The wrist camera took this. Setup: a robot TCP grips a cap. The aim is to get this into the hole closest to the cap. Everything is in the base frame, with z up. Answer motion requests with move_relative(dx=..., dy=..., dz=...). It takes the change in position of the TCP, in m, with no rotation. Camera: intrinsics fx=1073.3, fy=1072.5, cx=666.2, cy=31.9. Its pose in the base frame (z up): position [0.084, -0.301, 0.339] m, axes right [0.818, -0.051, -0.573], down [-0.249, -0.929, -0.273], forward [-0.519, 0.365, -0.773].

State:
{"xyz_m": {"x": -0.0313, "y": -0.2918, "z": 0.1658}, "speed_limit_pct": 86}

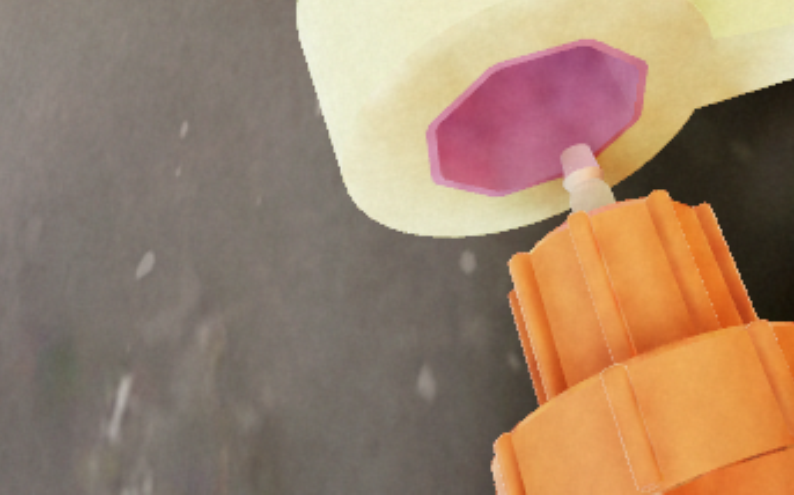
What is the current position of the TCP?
{"x": -0.0313, "y": -0.2918, "z": 0.1658}
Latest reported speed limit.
86%
